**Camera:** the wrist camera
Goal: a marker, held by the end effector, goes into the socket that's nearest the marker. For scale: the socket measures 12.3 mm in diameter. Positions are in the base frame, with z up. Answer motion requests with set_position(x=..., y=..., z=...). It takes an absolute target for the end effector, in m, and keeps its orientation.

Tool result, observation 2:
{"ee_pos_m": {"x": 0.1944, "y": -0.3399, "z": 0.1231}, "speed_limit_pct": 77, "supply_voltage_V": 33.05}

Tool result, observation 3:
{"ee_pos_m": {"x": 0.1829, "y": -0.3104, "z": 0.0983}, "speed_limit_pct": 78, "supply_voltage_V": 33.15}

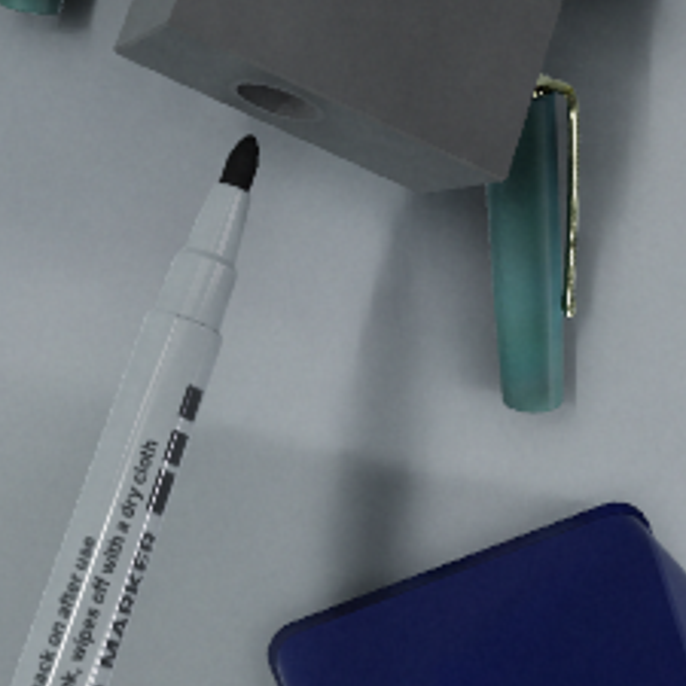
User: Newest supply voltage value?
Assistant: 33.15 V
